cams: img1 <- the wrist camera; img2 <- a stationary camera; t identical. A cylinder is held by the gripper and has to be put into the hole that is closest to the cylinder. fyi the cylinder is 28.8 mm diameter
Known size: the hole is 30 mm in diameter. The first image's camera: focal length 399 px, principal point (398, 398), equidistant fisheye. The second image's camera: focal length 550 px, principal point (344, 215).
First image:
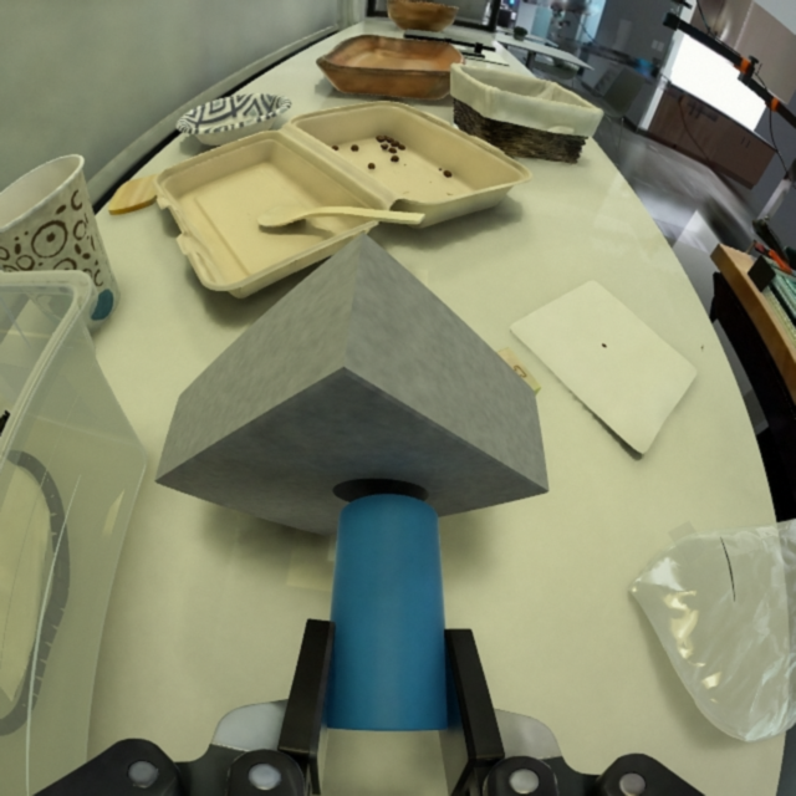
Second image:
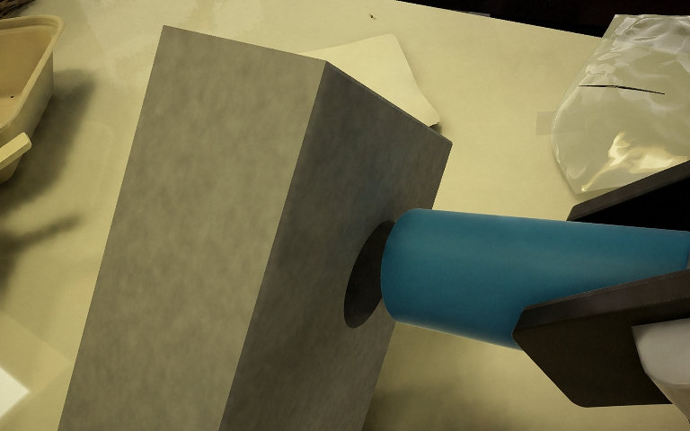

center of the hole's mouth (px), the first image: (380, 494)
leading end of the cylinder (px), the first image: (388, 520)
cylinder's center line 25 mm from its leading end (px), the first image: (387, 601)
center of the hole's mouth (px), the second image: (373, 274)
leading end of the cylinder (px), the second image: (410, 265)
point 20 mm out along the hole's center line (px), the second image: (444, 302)
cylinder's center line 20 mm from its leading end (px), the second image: (487, 277)
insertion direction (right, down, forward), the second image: [-0.86, -0.30, 0.41]
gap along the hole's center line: 10 mm
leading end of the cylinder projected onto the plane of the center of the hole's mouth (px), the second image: (376, 252)
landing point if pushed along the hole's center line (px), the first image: (389, 489)
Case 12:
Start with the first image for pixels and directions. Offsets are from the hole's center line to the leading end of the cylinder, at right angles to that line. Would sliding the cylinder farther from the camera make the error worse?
No
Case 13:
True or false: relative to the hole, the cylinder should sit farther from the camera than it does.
True
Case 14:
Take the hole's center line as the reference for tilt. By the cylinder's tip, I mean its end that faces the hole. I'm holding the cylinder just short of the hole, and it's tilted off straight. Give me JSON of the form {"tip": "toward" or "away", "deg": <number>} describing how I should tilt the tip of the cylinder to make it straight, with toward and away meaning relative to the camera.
{"tip": "toward", "deg": 16}
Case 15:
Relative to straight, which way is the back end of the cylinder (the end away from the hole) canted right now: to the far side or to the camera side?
Camera side
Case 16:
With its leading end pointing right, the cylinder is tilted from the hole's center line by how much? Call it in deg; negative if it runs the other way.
-1
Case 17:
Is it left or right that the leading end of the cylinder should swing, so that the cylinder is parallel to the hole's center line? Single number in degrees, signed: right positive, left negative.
1
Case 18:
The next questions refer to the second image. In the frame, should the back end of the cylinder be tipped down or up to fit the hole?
down
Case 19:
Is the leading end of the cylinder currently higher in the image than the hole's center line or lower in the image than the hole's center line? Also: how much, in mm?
6 mm higher
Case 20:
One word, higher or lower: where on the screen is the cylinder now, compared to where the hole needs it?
higher
